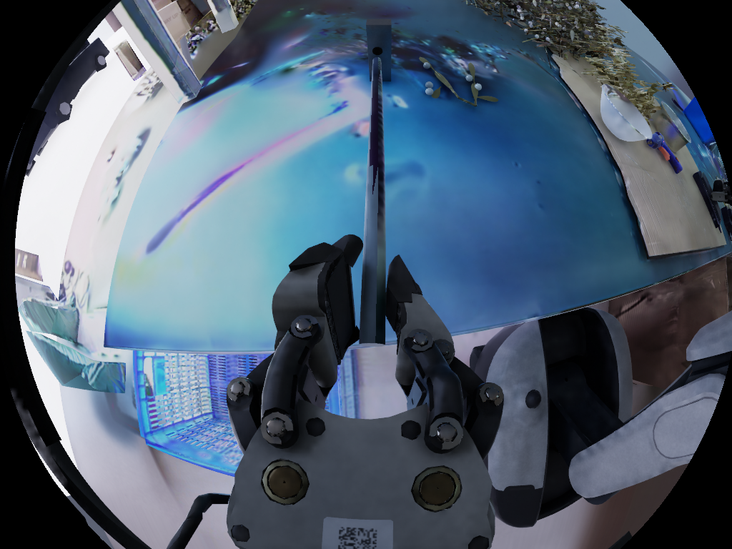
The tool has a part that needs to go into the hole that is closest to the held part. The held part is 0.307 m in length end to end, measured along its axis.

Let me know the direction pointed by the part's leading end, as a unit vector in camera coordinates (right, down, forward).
[0.03, -0.92, 0.40]
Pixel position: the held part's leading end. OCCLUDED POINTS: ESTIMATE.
(376, 60)
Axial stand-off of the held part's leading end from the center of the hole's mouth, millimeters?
Hard to tell at this size: probably 4 to 40 mm. A closer look would help.
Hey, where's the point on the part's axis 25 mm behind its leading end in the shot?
(376, 67)
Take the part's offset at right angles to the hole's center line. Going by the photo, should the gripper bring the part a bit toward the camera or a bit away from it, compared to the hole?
A bit toward the camera, 8 mm.
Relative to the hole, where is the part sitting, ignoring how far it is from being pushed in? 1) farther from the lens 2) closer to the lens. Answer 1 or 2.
1
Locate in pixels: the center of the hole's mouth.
(377, 51)
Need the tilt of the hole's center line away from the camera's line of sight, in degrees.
27
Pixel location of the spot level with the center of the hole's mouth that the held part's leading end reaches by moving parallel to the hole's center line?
(377, 56)
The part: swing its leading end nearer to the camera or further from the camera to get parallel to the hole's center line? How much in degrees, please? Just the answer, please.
10° nearer
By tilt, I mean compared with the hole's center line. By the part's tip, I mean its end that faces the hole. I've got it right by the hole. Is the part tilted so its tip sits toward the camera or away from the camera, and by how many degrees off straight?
Tip away from the camera, 10°
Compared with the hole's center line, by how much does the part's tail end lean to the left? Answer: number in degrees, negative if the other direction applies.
-1
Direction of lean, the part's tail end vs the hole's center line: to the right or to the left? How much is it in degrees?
1° right
